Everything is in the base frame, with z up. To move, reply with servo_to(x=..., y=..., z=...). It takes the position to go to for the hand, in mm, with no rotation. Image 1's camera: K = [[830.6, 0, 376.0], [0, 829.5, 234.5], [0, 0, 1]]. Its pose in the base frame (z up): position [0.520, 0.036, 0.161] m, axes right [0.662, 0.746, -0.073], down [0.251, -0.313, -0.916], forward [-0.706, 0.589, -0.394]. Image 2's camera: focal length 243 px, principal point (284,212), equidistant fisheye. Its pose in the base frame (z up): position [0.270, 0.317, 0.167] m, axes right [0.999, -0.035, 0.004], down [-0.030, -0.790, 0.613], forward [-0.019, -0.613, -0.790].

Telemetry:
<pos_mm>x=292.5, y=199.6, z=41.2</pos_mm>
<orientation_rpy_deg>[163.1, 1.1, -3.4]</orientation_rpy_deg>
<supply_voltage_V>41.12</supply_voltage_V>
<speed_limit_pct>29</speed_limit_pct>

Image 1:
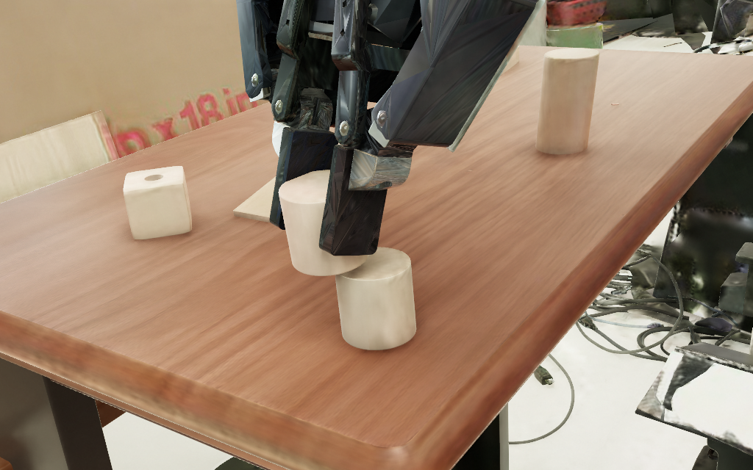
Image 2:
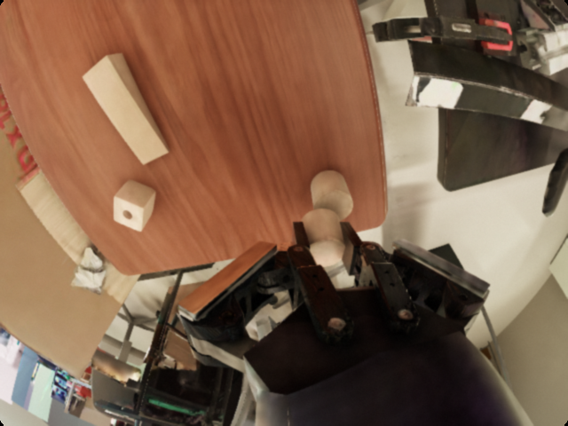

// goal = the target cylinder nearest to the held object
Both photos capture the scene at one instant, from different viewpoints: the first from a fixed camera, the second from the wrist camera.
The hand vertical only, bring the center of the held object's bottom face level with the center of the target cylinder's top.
servo_to(x=292.5, y=199.6, z=38.0)
